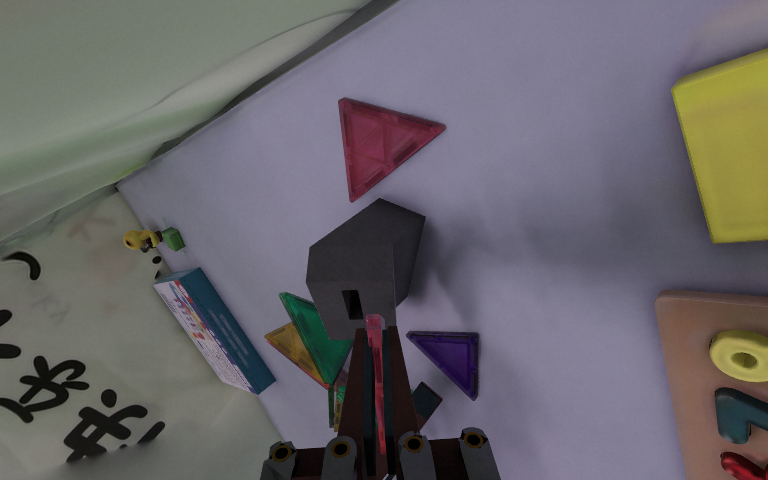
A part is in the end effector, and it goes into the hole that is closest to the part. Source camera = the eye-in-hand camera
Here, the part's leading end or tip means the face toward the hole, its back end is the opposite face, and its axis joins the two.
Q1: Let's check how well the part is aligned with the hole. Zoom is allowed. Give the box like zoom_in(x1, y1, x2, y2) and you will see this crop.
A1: zoom_in(280, 250, 500, 470)
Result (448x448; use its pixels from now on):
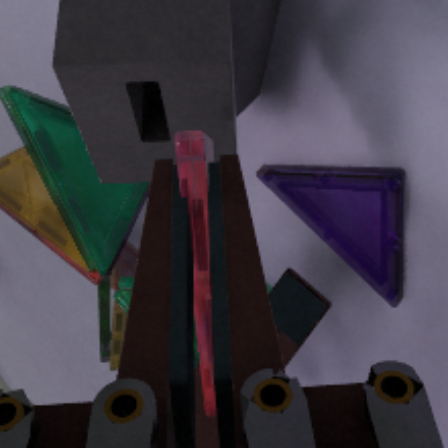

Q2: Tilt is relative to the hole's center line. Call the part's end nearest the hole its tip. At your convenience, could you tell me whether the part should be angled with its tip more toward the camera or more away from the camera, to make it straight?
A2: Toward

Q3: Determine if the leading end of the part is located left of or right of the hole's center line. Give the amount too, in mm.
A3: Right, 15.5 mm

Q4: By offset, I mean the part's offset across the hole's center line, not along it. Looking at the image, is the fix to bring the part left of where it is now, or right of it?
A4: The fix is to bring it left.

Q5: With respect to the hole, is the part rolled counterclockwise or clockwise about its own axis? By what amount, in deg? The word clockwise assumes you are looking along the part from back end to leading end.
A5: 0°

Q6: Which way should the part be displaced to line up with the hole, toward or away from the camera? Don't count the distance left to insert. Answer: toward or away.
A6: away
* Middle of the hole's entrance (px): (149, 113)
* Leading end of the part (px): (202, 141)
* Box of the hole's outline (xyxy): [124, 81, 171, 142]
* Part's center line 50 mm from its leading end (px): (204, 288)
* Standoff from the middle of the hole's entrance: 9.8 mm
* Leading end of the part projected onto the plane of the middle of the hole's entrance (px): (202, 110)
